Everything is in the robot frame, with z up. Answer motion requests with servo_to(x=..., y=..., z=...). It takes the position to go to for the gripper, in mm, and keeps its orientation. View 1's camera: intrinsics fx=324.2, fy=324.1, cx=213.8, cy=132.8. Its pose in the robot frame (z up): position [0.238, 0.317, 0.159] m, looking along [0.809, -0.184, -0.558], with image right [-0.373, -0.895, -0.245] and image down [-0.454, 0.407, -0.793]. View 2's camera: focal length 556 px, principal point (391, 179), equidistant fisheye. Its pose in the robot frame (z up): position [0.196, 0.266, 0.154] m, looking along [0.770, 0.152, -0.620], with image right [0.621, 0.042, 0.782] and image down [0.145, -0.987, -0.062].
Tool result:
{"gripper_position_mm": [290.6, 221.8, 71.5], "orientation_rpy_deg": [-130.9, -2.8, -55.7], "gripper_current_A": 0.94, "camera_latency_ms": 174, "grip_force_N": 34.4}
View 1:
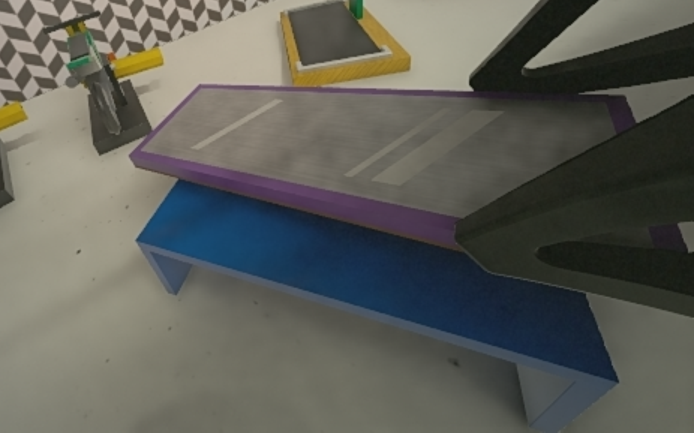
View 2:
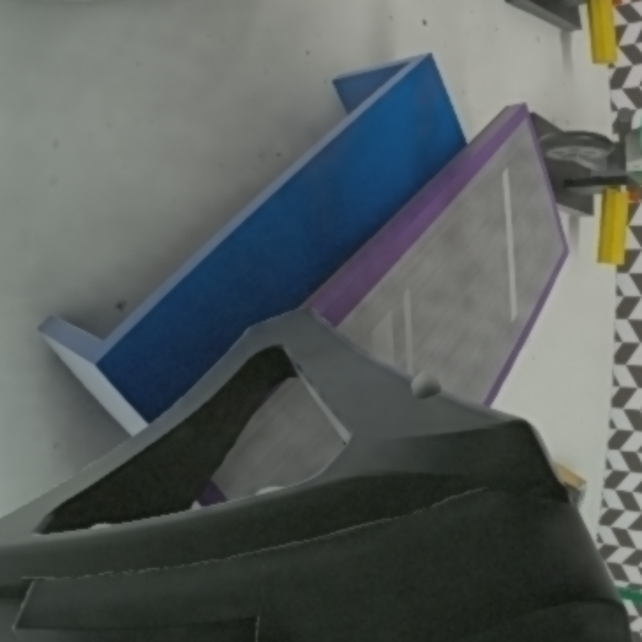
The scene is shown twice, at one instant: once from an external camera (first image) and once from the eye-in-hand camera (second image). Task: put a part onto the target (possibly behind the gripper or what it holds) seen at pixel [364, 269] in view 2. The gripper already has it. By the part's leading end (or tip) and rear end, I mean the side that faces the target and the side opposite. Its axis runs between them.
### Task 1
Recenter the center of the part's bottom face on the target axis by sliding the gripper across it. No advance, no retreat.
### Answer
servo_to(x=274.8, y=235.3, z=71.5)
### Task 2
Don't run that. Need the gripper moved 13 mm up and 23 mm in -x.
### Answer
servo_to(x=267.6, y=221.8, z=84.5)
